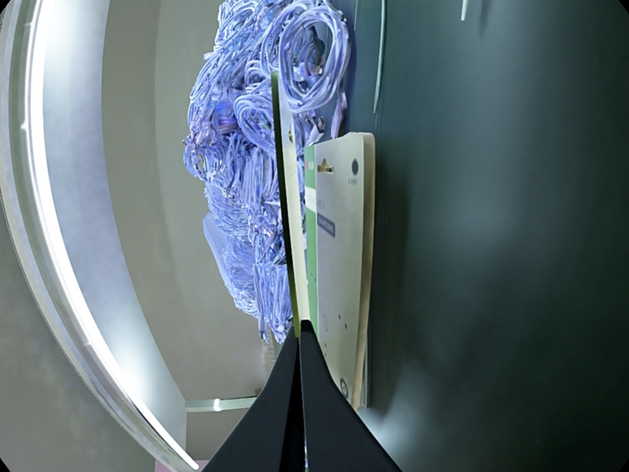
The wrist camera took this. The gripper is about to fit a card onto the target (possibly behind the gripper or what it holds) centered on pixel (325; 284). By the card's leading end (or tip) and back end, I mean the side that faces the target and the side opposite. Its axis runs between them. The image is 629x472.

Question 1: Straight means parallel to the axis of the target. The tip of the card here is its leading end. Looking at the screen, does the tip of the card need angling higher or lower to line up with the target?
Higher
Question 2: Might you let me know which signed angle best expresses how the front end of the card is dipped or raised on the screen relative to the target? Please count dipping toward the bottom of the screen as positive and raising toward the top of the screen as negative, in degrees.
+3°
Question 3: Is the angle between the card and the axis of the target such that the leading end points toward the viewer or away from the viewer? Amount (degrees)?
13° toward
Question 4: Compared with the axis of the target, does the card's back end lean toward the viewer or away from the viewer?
Away
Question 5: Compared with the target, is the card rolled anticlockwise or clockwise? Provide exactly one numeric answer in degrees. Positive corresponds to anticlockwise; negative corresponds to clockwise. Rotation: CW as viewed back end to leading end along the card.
1
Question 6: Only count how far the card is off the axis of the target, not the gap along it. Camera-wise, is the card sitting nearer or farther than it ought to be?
nearer
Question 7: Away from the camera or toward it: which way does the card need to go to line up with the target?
away
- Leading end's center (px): [303, 287]
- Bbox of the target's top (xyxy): [303, 130, 363, 430]
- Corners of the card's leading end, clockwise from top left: [276, 60], [293, 120], [314, 357], [319, 464]
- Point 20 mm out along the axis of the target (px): [294, 288]
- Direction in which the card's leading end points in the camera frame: [1.00, -0.08, 0.01]
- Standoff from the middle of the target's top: 20 mm
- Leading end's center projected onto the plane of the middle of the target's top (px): [339, 282]
